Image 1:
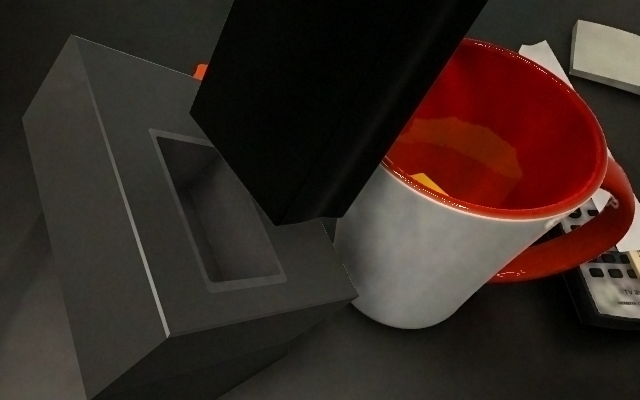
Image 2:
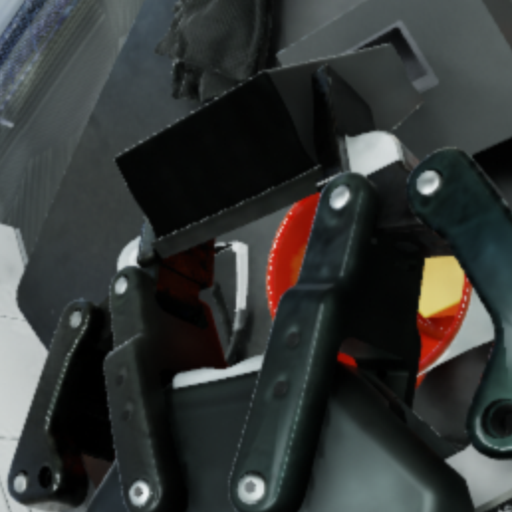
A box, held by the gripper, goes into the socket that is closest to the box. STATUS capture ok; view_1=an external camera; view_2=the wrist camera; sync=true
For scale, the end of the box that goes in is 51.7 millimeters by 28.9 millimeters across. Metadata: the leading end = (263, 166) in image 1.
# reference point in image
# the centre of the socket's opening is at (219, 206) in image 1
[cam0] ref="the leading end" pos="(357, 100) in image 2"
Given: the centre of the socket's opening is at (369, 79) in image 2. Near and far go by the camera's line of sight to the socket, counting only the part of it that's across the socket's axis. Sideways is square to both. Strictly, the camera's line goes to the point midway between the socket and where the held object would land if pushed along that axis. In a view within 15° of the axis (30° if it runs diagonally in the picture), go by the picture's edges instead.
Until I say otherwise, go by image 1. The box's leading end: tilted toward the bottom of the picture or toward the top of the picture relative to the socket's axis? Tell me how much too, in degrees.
Down, 16°

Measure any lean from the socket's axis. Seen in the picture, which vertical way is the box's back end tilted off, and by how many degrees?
Up, 16°

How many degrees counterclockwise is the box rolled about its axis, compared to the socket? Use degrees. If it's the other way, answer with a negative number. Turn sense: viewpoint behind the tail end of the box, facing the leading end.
+1

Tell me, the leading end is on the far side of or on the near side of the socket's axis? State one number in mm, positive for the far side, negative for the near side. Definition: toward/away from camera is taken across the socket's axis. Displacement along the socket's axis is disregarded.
+3.2

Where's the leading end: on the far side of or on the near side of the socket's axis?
Far side
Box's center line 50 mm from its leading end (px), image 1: (344, 13)
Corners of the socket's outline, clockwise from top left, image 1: (154, 135), (226, 149), (282, 274), (210, 283)
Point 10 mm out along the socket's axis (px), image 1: (238, 188)
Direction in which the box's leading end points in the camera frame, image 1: [-0.47, 0.75, 0.47]
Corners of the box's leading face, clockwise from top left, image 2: (293, 98), (391, 41), (425, 100), (324, 154)
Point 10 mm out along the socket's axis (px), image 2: (360, 86)
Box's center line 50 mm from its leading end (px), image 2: (318, 120)
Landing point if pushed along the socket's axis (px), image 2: (374, 83)
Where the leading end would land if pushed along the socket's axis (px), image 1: (225, 203)
